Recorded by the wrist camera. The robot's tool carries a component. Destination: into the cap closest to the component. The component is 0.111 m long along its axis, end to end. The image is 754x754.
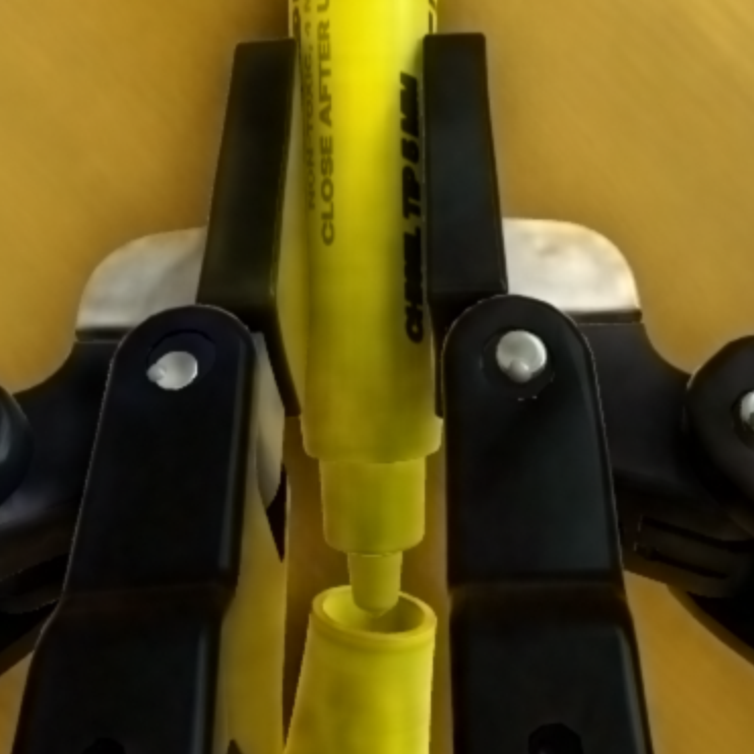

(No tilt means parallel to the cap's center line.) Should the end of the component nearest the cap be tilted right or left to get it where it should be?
left
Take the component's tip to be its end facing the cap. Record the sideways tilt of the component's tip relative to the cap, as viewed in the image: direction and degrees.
Right, 8°
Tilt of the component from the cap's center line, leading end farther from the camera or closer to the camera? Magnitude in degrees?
1° closer
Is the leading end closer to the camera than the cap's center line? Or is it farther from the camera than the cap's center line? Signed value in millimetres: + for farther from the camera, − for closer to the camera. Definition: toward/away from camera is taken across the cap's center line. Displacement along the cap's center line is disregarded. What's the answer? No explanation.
-8.5
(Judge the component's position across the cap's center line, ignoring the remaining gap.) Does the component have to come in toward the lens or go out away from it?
out
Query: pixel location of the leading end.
(376, 619)
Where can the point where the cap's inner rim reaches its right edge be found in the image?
(425, 617)
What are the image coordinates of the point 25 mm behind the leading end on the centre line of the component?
(371, 395)
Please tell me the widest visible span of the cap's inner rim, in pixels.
102
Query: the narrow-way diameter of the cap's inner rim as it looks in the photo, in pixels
42
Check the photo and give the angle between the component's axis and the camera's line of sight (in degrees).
69
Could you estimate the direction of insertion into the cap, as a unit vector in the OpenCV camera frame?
[-0.12, 0.99, -0.04]
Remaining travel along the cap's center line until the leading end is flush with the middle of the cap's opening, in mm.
2.5 mm
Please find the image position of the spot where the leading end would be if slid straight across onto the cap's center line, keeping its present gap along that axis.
(376, 589)
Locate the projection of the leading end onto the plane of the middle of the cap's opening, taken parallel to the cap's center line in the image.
(373, 641)
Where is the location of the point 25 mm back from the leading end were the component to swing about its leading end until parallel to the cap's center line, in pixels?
(402, 398)
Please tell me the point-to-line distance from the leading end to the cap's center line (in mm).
8.5
